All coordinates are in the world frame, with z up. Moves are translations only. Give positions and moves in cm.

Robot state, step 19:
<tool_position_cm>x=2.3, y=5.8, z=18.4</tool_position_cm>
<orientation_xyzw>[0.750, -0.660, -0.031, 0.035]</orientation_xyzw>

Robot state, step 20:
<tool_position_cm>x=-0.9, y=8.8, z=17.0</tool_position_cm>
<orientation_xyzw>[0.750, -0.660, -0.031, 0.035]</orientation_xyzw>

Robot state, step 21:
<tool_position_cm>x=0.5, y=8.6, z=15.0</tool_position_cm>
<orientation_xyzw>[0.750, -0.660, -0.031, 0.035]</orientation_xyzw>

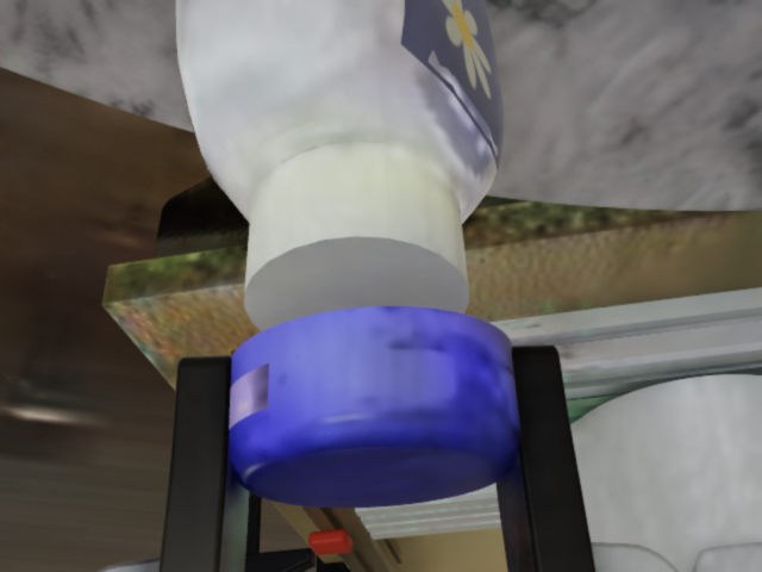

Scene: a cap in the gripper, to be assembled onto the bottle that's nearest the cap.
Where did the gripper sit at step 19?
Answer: x=2.3, y=5.8, z=18.4
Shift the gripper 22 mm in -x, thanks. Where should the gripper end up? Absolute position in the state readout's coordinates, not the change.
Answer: x=-1.7, y=8.6, z=15.0
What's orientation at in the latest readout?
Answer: [0.750, -0.660, -0.031, 0.035]
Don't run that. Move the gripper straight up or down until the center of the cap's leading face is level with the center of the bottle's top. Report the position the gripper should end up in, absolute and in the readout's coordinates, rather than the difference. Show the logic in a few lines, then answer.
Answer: Now at x=0.5, y=8.6, z=15.0
Move by x=0.0, y=0.0, z=-1.5
x: 0.5 + 0.0 = 0.5
y: 8.6 + 0.0 = 8.6
z: 15.0 - 1.5 = 13.5
Answer: x=0.5, y=8.6, z=13.5
